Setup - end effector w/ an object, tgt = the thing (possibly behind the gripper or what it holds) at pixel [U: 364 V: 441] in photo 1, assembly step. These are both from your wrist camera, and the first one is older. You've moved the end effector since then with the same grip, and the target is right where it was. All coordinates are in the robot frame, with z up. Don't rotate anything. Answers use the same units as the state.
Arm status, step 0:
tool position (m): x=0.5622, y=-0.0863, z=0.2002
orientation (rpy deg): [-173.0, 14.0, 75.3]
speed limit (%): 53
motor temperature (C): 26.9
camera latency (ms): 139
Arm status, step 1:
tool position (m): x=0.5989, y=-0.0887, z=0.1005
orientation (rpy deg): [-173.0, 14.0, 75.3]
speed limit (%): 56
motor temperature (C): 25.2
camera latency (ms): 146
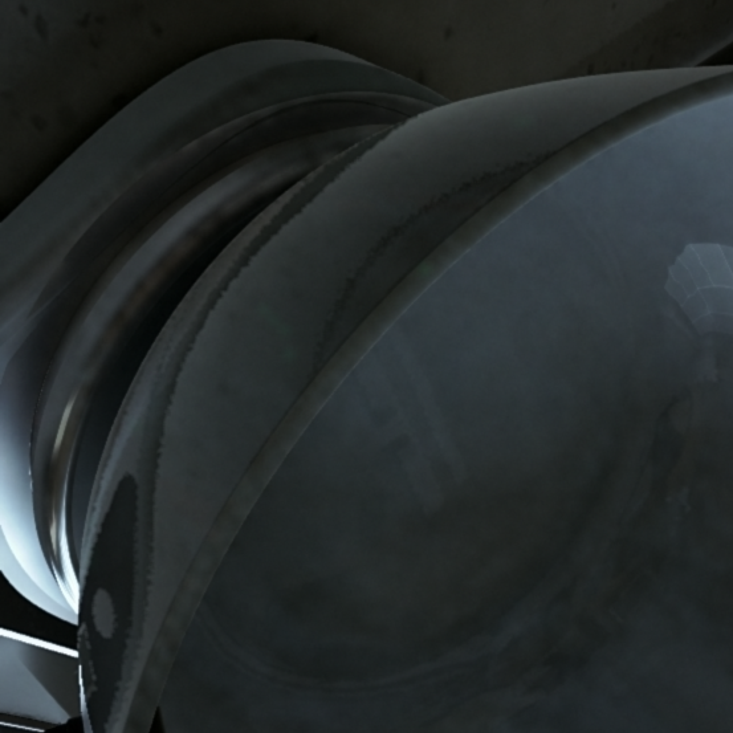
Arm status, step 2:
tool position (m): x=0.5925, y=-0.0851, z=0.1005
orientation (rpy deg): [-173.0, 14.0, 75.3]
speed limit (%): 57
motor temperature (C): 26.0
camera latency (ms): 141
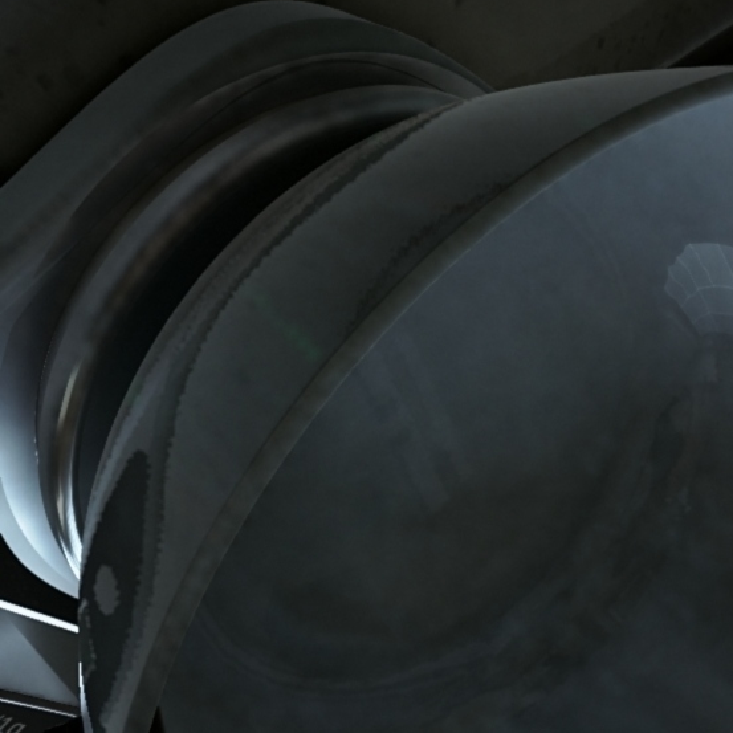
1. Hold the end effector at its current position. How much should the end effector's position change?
x=0.0000, y=0.0000, z=0.0000
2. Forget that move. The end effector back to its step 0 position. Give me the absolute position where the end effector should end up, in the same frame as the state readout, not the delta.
x=0.5622, y=-0.0863, z=0.2002
